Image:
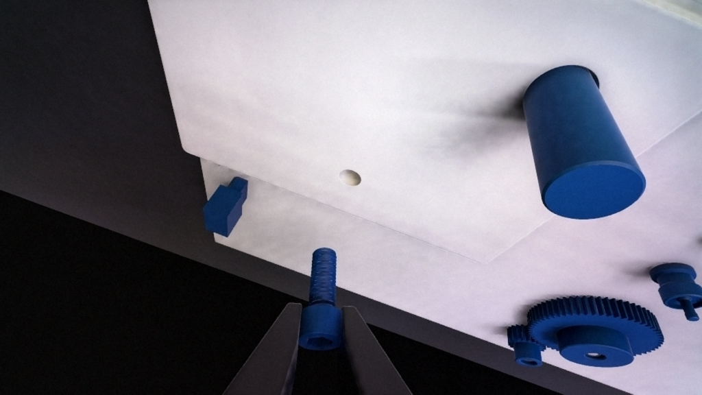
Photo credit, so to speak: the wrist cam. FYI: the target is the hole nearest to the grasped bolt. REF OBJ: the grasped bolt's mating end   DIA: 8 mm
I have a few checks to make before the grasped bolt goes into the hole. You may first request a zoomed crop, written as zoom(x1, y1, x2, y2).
zoom(220, 130, 470, 380)
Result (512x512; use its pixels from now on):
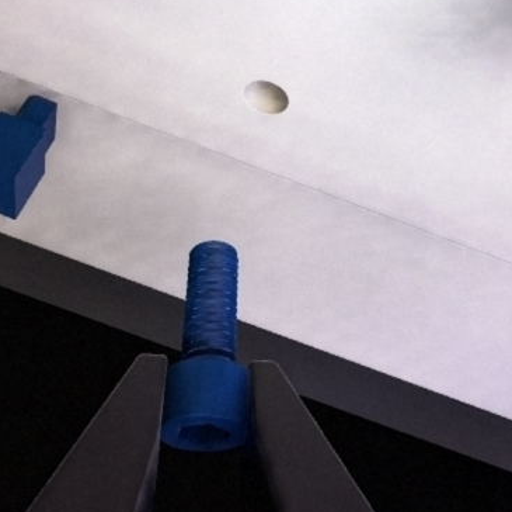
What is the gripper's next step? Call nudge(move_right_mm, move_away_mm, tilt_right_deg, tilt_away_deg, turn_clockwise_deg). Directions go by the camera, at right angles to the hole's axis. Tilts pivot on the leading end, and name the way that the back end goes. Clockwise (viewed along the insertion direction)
nudge(-0.8, -1.7, -14, 7, 0)
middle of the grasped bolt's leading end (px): (214, 255)
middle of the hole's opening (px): (265, 98)
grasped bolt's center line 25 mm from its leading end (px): (205, 409)
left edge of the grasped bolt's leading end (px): (189, 251)
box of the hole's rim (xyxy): [244, 81, 287, 114]
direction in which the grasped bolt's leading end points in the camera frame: [-0.02, -0.71, 0.70]
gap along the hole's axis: 35.4 mm
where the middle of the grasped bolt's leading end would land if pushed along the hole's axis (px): (267, 105)
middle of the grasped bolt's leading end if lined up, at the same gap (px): (211, 248)
